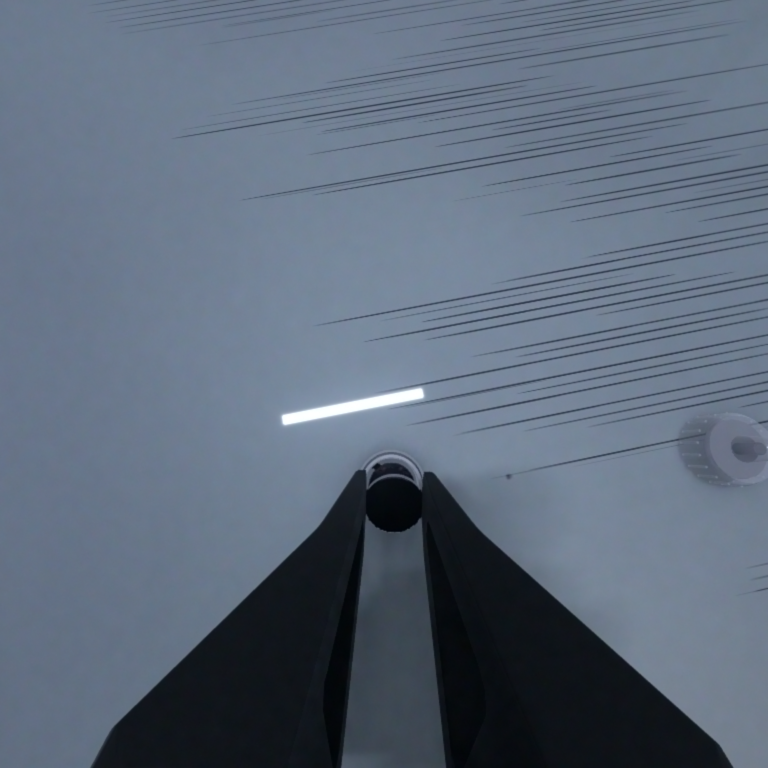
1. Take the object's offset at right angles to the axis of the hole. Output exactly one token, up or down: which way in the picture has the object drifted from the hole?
down
